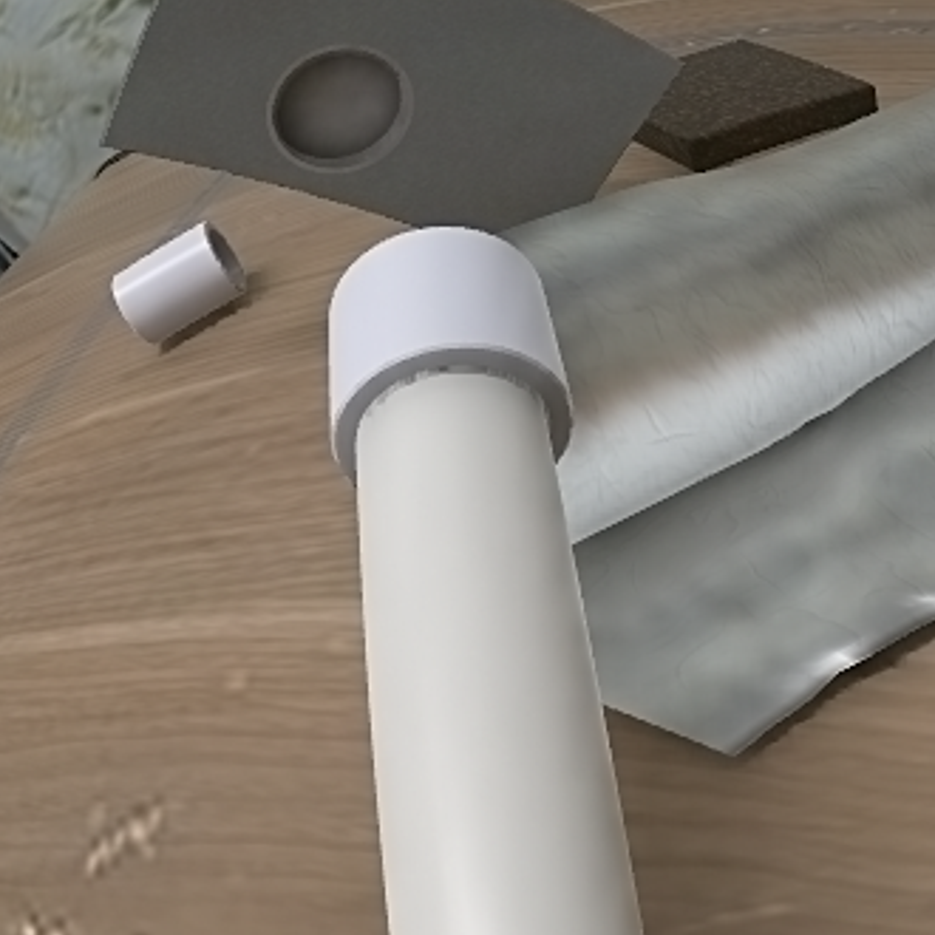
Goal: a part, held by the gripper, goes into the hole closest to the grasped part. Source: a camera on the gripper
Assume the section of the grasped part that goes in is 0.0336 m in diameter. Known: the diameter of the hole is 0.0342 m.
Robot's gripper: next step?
Tilt the part's tail end 8 degrees right and 11 degrees up in the image, pivoting on its leading end. Shift the part 8.7 mm up in the image. Then push it straight in.
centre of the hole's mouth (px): (340, 109)
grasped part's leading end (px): (437, 310)
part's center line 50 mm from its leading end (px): (465, 543)
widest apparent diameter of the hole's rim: 138 px
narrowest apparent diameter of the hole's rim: 116 px

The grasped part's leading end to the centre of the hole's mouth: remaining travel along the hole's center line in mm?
Can't tell exactly from nearly end-on: about 114 to 142 mm. A side view would settle it.
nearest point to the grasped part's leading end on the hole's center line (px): (430, 263)
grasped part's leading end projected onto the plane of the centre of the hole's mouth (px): (345, 138)
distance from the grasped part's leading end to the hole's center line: 8.7 mm
